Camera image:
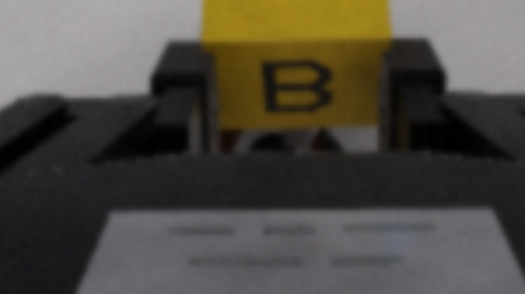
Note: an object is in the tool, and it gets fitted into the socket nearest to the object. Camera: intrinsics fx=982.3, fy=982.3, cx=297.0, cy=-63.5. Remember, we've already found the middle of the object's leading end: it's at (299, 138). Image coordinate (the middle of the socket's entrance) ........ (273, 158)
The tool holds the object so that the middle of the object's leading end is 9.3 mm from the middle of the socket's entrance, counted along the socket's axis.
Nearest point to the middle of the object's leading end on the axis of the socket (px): (272, 140)
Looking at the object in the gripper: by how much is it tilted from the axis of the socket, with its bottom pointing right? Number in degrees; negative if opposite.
1
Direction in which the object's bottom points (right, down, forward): [0.01, 0.65, 0.76]
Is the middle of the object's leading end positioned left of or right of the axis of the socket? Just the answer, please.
Right
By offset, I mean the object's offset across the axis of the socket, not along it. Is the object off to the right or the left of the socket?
It's off to the right.
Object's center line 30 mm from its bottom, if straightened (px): (300, 65)
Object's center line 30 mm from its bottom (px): (296, 33)
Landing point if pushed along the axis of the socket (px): (298, 156)
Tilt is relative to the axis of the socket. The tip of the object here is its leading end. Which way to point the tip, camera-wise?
Away from the camera.
